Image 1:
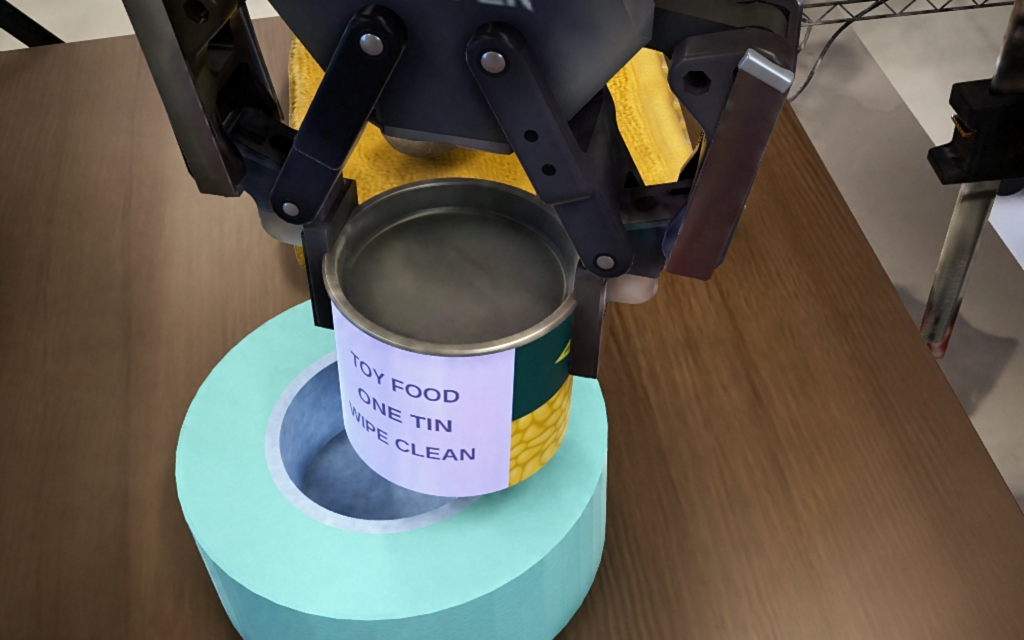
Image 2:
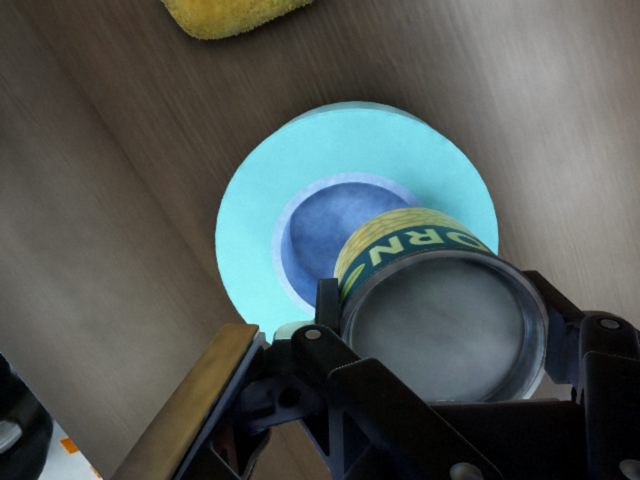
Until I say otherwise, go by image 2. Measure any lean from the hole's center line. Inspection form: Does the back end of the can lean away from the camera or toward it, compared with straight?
The back end leans 2° toward the camera.

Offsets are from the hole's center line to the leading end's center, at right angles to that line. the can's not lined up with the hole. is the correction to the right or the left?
to the left

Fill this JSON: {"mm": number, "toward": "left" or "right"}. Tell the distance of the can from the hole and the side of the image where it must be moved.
{"mm": 22.7, "toward": "left"}

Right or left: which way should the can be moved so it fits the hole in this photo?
left

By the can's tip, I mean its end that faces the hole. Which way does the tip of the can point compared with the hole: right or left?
Left

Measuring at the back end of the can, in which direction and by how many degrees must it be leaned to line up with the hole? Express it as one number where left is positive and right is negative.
+4°

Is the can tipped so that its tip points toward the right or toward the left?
Its tip points toward the left.

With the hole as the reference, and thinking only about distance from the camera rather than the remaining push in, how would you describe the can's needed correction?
Closer to the camera
